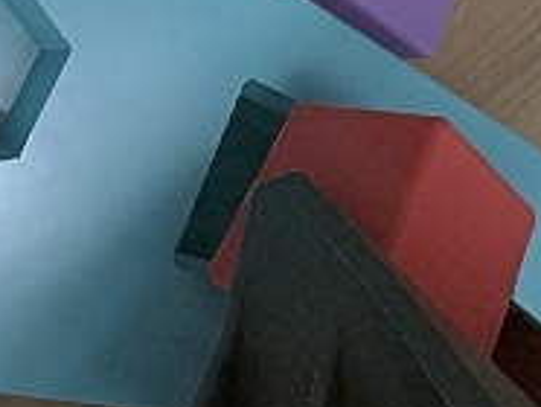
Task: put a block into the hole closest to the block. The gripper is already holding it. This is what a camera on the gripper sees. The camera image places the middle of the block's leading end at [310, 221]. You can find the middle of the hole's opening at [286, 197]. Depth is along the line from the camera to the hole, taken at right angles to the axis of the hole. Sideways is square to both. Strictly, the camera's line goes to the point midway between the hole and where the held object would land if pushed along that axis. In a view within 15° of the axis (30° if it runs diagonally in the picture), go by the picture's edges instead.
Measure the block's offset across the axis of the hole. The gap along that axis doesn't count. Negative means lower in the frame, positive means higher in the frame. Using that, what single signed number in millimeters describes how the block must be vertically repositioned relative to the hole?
+3.4 mm
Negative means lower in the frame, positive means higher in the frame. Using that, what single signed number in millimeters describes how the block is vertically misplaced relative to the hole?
-3.4 mm
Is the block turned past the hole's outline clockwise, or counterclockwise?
clockwise
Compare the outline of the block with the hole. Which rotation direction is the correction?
Counterclockwise
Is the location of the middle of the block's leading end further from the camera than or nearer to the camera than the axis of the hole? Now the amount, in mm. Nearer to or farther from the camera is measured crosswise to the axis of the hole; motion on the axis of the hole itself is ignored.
5.5 mm further
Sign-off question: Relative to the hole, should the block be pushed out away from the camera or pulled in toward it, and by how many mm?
In toward the camera, 5.5 mm
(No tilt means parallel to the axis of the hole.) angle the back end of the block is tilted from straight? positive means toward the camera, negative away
-5.6°
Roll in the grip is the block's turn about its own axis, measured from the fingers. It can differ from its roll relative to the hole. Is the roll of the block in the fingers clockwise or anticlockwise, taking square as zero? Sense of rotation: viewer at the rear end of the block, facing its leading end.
Clockwise
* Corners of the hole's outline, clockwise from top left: [247, 74], [378, 142], [321, 307], [168, 266]
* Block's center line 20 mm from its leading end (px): [375, 242]
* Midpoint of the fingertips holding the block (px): [348, 209]
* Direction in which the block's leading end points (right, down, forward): [-0.69, -0.04, 0.72]
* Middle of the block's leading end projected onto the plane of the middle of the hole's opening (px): [299, 217]
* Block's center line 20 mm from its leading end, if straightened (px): [368, 242]
